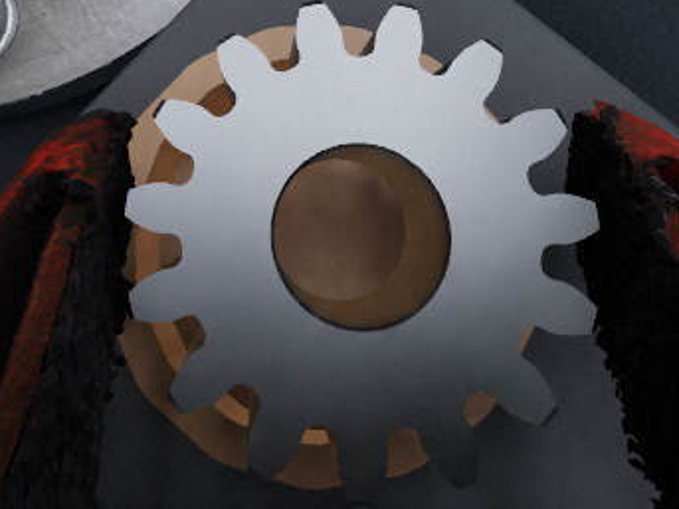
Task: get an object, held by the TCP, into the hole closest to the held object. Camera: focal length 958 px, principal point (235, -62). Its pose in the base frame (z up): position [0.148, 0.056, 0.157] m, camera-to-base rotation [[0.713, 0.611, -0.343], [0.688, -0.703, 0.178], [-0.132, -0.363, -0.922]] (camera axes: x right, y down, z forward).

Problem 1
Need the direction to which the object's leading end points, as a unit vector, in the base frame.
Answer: [-0.15, 0.00, -0.99]

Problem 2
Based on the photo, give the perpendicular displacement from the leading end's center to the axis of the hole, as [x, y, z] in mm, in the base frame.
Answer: [-2.7, -2.3, 0.0]

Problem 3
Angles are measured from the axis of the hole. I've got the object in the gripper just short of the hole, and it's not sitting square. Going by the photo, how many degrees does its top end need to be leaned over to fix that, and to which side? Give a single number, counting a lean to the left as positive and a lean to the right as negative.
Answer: 6°

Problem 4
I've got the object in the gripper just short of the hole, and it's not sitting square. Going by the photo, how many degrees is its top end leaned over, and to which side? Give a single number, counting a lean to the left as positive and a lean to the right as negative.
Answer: -6°
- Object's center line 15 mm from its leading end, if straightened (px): (332, 215)
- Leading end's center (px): (337, 228)
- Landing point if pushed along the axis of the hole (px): (341, 238)

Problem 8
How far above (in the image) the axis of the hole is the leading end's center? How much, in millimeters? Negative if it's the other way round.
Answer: -0.2

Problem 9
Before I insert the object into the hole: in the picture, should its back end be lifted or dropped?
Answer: Lifted
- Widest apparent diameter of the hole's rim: 387 px
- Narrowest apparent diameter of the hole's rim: 365 px

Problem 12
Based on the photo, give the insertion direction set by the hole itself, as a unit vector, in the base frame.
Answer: [0.00, 0.00, -1.00]
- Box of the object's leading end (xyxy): [150, 43, 525, 435]
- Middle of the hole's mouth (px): (313, 236)

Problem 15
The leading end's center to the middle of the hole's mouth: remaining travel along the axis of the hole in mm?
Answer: Unclear from nearly end-on: roughly 4 to 18 mm. A look from the side would help.
